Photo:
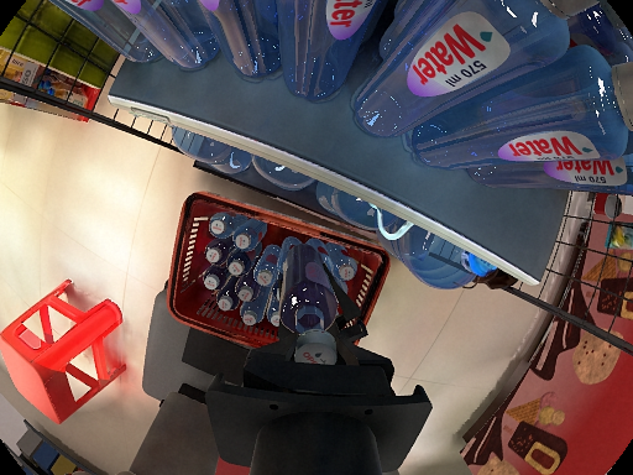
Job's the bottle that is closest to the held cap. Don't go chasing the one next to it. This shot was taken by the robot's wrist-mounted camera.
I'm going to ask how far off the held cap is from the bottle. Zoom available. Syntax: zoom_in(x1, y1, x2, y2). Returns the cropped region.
zoom_in(250, 290, 380, 420)
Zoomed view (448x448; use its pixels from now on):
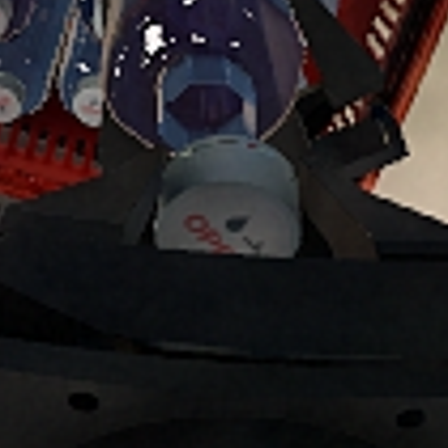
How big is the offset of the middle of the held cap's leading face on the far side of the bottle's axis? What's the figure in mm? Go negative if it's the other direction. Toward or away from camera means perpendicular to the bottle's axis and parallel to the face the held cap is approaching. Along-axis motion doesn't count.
3
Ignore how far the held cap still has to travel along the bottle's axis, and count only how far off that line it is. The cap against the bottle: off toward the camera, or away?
away
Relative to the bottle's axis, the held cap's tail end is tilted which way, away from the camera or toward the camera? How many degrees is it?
Toward, 1°
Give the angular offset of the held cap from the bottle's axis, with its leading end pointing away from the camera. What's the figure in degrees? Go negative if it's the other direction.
1
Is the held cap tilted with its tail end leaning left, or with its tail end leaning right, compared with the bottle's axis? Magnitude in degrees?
Left, 5°
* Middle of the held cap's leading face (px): (228, 191)
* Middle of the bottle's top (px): (207, 121)
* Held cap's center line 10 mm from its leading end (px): (228, 215)
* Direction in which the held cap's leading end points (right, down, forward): [0.01, -0.17, 0.99]
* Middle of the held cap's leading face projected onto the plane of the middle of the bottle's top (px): (220, 130)
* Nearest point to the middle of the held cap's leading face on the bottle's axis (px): (214, 181)
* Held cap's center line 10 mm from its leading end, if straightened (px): (232, 215)
